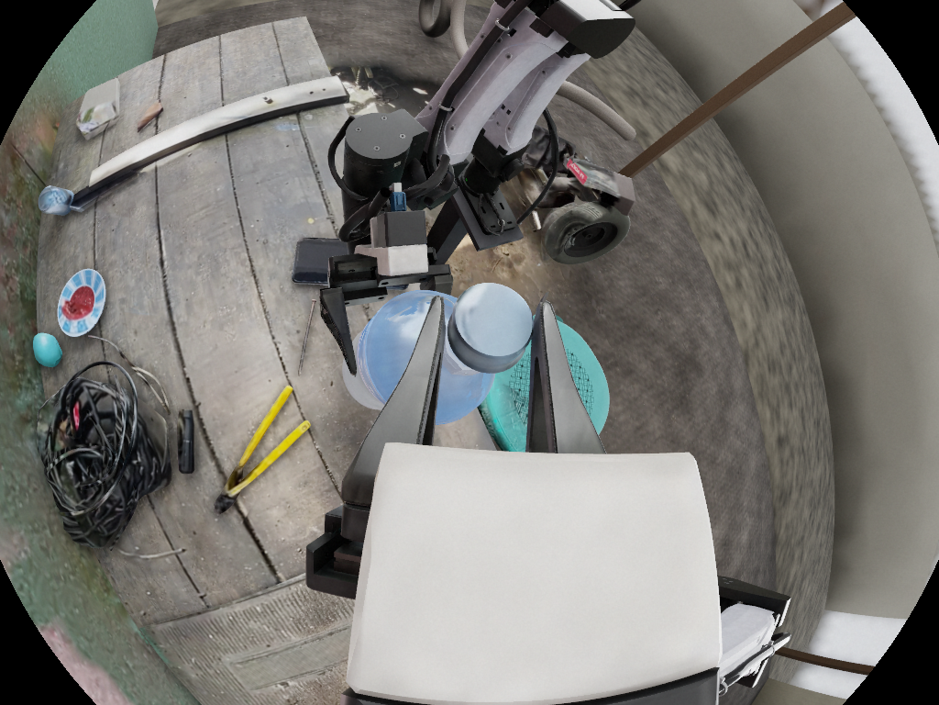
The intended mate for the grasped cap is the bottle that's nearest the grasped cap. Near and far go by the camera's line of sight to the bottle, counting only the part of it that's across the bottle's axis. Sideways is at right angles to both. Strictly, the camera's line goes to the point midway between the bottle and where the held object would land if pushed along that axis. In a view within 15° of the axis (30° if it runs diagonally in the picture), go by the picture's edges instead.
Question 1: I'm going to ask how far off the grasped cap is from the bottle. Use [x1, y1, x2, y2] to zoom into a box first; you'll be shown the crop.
[420, 270, 540, 390]
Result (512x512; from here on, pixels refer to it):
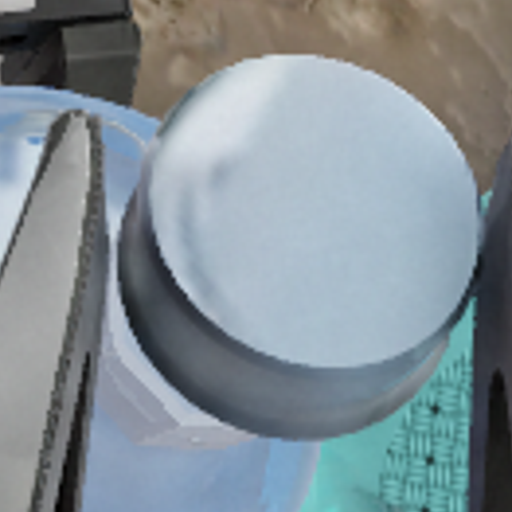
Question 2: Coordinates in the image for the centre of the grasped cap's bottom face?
(287, 275)
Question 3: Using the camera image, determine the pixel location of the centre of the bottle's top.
(234, 304)
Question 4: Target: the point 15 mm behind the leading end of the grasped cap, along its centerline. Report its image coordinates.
(318, 224)
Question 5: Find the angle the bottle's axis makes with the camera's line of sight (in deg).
24.9
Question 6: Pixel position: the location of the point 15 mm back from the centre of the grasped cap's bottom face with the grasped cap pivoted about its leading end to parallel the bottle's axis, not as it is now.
(353, 237)
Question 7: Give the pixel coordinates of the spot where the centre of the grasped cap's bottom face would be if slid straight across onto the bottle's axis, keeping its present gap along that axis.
(283, 275)
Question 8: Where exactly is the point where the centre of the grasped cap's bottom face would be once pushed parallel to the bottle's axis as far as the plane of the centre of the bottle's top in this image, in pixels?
(237, 304)
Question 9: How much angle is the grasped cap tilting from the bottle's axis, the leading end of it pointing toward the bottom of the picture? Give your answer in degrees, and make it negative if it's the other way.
9.8
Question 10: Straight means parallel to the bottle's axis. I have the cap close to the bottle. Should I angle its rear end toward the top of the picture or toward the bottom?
Bottom
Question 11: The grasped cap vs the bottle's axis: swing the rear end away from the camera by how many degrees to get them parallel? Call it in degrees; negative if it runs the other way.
8.6
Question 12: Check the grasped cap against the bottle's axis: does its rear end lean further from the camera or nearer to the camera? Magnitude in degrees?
8.6 degrees nearer
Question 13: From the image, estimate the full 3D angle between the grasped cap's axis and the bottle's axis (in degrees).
13.0
